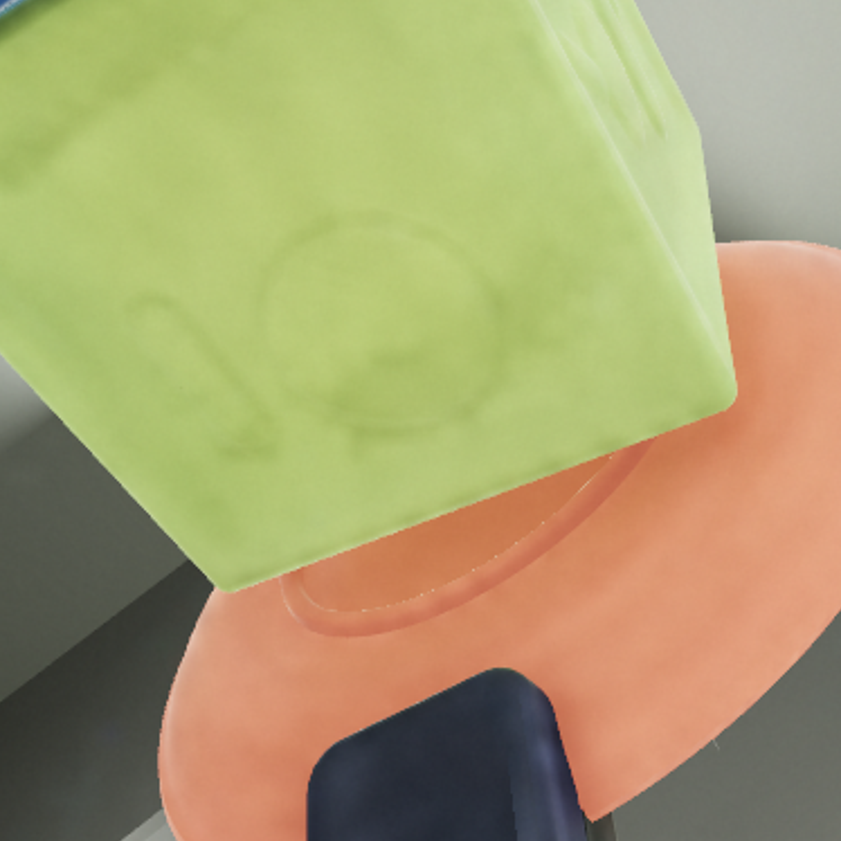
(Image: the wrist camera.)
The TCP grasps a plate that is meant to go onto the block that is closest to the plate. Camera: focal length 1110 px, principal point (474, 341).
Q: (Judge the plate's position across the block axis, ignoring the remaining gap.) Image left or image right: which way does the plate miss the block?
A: Image left
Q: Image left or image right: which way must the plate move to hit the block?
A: Image right
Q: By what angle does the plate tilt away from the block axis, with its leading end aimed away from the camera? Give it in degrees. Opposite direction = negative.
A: 7
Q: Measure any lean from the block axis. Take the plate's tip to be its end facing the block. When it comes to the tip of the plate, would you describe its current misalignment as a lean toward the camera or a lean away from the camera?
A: Away
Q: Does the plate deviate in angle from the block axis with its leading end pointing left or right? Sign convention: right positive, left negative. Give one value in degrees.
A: -1
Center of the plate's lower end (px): (466, 445)
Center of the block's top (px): (487, 346)
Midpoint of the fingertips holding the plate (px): (452, 731)
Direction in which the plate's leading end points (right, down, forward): [-0.54, -0.77, -0.34]
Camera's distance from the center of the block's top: 11.9 cm
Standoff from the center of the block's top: 9.9 mm
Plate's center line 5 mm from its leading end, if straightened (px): (488, 475)
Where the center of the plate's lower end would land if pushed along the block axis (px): (421, 381)
